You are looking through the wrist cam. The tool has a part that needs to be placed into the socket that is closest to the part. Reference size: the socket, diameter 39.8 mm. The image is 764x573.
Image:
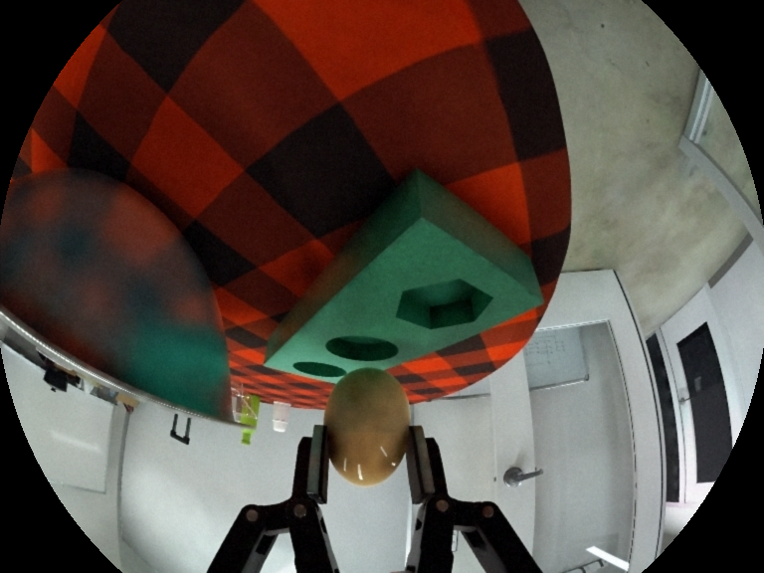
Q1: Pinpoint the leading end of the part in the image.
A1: (371,367)

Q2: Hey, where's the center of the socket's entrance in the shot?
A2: (361,350)

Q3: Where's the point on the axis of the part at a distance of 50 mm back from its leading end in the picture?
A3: (365,458)

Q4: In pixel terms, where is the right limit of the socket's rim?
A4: (398,352)

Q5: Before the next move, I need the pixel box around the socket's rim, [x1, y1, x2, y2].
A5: [325, 335, 398, 361]

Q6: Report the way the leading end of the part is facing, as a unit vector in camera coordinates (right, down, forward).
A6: [0.06, -0.93, 0.36]

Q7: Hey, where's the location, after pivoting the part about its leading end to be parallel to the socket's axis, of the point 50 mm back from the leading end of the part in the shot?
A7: (366,462)

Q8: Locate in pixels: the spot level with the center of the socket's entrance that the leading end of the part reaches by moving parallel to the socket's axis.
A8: (372,350)

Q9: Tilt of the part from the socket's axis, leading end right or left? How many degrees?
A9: 0 deg

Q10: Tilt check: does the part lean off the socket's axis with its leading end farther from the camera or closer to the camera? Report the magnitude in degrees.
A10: Closer, 12 deg

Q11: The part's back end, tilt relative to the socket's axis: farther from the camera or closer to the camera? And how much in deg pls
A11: Farther, 12 deg
